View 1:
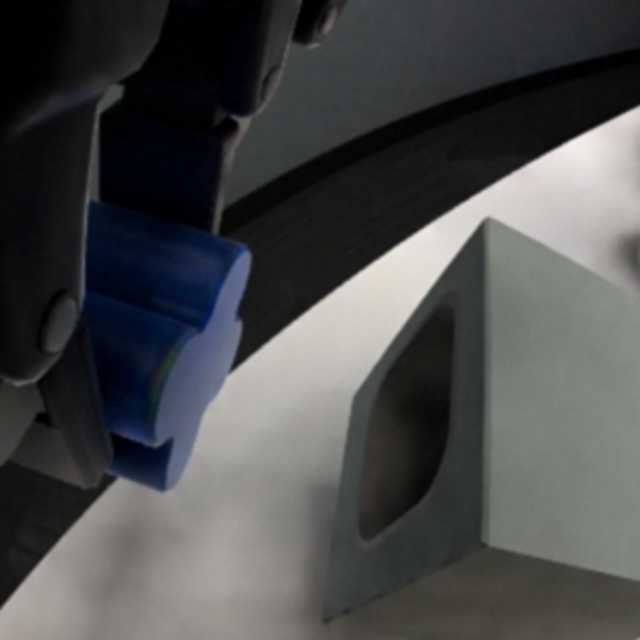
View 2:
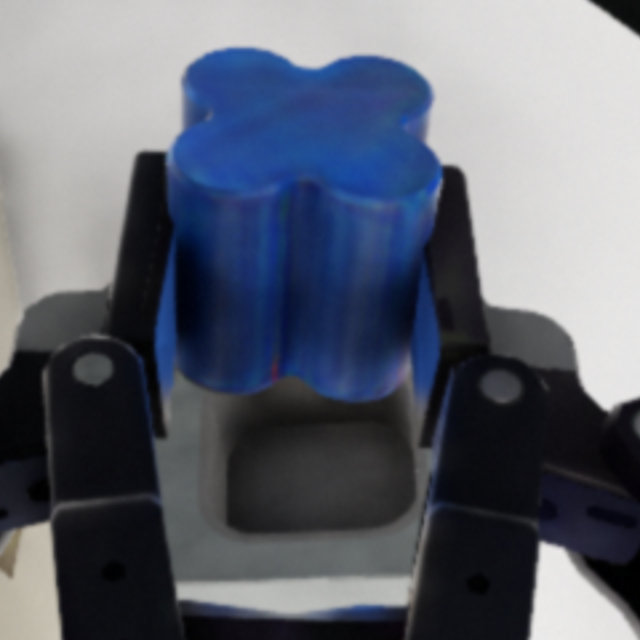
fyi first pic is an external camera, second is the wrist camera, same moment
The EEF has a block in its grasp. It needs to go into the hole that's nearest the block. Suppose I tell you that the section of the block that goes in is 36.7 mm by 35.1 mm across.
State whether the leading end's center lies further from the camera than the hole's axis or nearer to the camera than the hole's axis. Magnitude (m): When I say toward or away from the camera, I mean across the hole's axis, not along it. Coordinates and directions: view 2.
Further, 0.002 m
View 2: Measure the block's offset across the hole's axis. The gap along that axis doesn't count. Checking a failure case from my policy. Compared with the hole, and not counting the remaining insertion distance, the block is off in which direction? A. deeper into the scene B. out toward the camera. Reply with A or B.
A
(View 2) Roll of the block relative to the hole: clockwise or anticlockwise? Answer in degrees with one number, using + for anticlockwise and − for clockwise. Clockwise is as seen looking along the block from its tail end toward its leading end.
-1
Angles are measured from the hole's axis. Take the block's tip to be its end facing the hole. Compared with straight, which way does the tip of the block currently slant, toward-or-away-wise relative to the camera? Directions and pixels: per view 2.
Toward the camera
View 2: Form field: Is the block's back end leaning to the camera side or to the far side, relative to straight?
The back end leans 5° to the far side.
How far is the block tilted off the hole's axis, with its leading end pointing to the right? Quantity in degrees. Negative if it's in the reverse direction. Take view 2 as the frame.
-9
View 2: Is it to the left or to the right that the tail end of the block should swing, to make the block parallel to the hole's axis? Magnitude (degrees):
Left, 9°
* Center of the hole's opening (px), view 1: (401, 423)
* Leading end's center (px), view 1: (205, 372)
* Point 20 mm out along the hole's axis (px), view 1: (290, 389)
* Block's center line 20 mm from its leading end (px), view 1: (101, 338)
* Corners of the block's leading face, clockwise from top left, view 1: (258, 224), (240, 352), (169, 509), (146, 410)
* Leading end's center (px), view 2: (292, 319)
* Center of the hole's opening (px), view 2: (311, 445)
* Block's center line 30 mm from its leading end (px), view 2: (301, 172)
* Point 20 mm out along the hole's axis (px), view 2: (300, 382)
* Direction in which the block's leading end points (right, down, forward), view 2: [-0.12, 0.78, 0.61]
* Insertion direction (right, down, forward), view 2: [0.01, 0.71, 0.70]
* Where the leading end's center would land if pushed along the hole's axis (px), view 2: (311, 435)
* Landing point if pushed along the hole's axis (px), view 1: (396, 428)
